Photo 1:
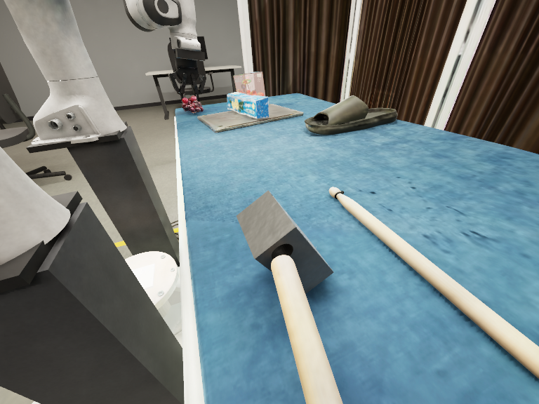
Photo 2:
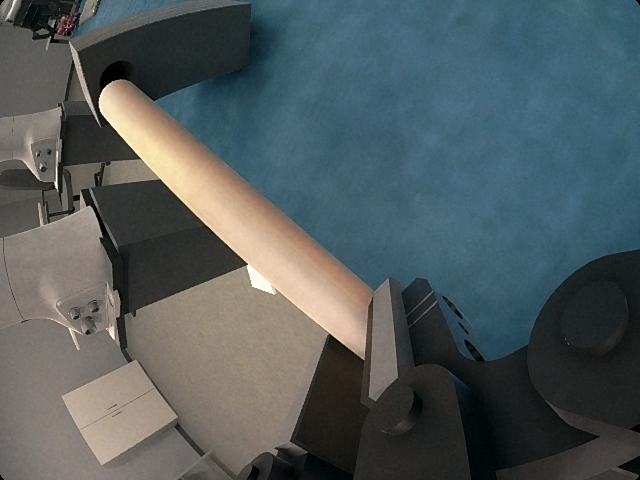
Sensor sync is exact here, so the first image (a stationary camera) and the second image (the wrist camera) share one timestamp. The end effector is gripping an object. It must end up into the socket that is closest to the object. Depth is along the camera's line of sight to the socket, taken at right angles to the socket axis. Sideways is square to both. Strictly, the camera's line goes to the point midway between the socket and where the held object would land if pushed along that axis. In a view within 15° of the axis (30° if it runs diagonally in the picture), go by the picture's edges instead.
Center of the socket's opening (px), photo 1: (282, 252)
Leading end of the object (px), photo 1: (280, 258)
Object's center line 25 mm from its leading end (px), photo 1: (291, 298)
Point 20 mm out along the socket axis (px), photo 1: (296, 276)
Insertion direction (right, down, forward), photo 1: [-0.36, -0.51, 0.78]
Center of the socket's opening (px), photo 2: (118, 81)
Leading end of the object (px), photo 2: (112, 94)
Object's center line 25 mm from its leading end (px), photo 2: (144, 127)
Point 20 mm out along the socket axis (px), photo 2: (132, 94)
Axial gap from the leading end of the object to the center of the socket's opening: 5.9 mm
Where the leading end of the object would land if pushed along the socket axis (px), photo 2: (109, 90)
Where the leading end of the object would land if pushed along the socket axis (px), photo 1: (276, 251)
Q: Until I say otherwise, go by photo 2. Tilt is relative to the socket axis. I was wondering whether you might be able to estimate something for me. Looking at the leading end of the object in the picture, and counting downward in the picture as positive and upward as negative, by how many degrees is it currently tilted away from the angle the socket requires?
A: -16°
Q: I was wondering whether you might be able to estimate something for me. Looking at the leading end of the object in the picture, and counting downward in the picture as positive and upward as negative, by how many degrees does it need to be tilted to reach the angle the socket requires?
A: +16°
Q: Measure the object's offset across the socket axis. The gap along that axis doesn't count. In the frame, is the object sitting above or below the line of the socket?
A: Below
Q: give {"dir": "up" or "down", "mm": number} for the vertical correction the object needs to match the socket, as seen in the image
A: {"dir": "up", "mm": 1.0}
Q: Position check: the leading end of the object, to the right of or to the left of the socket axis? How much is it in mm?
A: 4.7 mm left
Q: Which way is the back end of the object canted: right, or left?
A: It's canted right.
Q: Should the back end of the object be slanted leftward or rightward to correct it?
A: It should be slanted leftward.
